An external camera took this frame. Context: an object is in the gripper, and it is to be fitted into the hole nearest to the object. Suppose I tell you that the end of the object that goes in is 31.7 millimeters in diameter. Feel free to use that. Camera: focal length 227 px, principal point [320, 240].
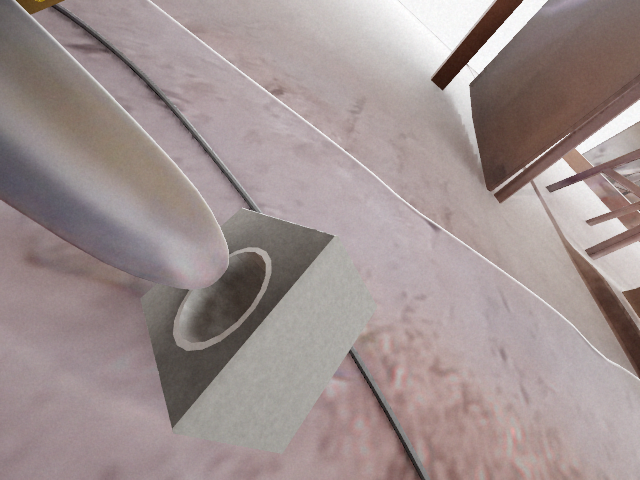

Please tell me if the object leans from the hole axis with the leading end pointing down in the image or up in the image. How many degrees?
1 degree down

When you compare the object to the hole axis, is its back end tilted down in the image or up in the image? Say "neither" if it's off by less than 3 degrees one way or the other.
neither

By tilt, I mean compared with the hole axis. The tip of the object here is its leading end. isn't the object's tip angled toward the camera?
yes

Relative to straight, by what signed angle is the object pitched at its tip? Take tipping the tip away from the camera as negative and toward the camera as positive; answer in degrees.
+7°

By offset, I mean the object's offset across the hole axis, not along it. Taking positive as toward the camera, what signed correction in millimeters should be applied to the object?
+9.3 mm

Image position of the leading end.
[215, 274]

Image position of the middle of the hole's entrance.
[222, 290]

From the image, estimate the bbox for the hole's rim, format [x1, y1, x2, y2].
[179, 251, 265, 342]

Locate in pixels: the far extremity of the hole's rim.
[204, 275]

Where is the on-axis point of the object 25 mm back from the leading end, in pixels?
[154, 222]

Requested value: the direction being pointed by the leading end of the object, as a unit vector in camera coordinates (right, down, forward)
[0.50, 0.70, 0.51]

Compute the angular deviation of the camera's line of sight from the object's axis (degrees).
70

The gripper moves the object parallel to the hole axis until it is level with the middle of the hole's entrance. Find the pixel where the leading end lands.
[217, 276]
